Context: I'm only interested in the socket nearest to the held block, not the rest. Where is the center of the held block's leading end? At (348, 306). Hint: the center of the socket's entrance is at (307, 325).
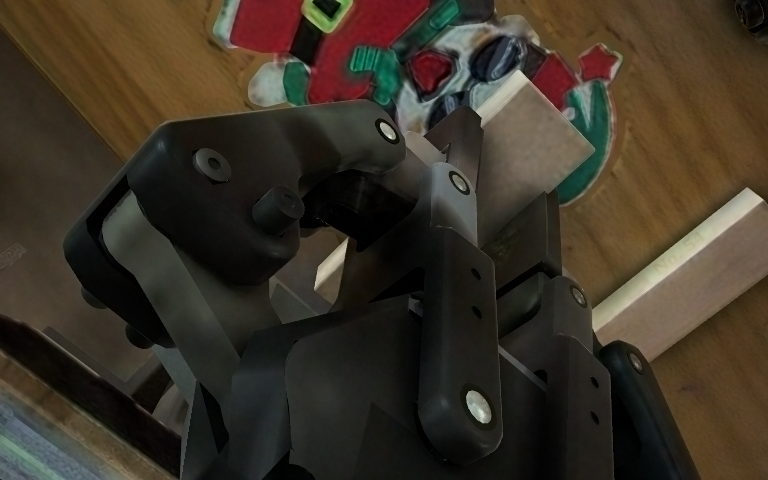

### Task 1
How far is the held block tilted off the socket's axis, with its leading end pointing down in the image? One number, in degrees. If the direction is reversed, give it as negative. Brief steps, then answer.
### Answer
Leading end at (348, 306)
50 mm back along its center line: (481, 180)
If it were straight, that would be at (483, 183)
The difference has a component of 3.1 px up in the image
At about 3.93 px/mm, that's 3.1 / 3.93 = 0.8 mm
Its back end leans asin(0.8 / 50) = 1° that way, so its leading end points down in the image
Answer: 1
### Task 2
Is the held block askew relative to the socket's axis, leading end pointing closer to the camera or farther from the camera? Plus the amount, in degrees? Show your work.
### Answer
If it were straight, the held block would be seen about 67° from end-on
It's seen about 68° from end-on
Its back end leans 68 - 67 = 1° farther from the camera, so its leading end points closer to the camera
Answer: 1° closer
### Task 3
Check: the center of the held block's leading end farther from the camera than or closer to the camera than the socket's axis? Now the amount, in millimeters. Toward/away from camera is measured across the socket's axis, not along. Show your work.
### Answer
Leading end at (348, 306), socket at (307, 325)
Gap along the axis ≈ 15.5 mm
Pushed straight in, it lands at (310, 340)
Its miss has a component of 7.7 px closer to the camera
Scale that way ≈ 1.59 px/mm
Offset = 7.7 / 1.59 = 4.8 mm
Answer: 4.8 mm closer
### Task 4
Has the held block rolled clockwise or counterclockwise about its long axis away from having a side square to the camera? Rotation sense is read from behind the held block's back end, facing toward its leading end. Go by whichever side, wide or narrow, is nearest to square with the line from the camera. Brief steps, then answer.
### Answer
Across its leading end, its midline runs from (315, 278) to (381, 333)
Square to the camera, that would run from (317, 273) to (379, 339)
So it's rolled about 18° counterclockwise
Answer: counterclockwise
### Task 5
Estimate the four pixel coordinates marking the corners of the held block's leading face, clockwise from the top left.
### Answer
(317, 266), (381, 320), (381, 346), (312, 290)
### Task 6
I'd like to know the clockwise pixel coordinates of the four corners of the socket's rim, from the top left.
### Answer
(277, 282), (345, 340), (339, 371), (266, 309)
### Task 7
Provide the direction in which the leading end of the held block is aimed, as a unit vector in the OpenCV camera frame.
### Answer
[-0.69, 0.67, 0.28]
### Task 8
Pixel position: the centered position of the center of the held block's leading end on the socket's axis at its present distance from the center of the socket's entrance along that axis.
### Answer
(344, 291)
